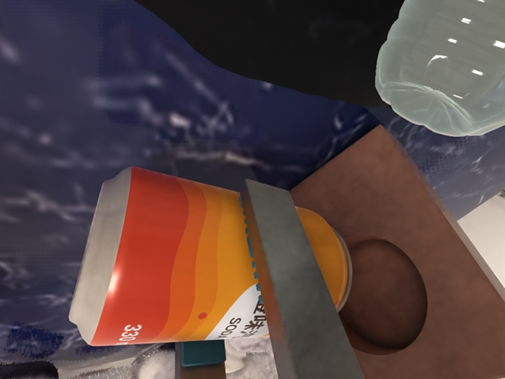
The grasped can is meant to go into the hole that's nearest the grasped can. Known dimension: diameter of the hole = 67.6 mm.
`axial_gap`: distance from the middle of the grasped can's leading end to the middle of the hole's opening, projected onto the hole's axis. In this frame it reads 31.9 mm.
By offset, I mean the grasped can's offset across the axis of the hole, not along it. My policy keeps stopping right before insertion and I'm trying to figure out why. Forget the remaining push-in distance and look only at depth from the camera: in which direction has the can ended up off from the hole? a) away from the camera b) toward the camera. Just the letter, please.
a
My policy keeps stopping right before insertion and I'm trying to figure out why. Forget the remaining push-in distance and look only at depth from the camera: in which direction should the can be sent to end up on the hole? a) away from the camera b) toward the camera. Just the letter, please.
b
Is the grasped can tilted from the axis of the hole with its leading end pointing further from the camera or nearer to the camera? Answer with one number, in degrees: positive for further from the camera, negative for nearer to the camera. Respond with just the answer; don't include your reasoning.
-11
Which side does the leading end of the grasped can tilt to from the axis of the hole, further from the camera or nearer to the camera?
Nearer
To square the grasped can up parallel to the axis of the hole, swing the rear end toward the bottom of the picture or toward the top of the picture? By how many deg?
1° down
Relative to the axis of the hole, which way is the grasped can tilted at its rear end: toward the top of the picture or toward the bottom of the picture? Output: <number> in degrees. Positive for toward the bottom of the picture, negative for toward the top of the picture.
-1
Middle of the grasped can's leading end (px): (314, 269)
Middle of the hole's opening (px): (363, 290)
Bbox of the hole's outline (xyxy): [316, 235, 427, 354]
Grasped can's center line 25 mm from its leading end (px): (279, 265)
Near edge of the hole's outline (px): (426, 295)
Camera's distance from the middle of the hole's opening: 18.8 cm
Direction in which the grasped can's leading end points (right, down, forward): [0.85, 0.22, 0.49]
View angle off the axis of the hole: 26°
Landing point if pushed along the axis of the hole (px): (342, 271)
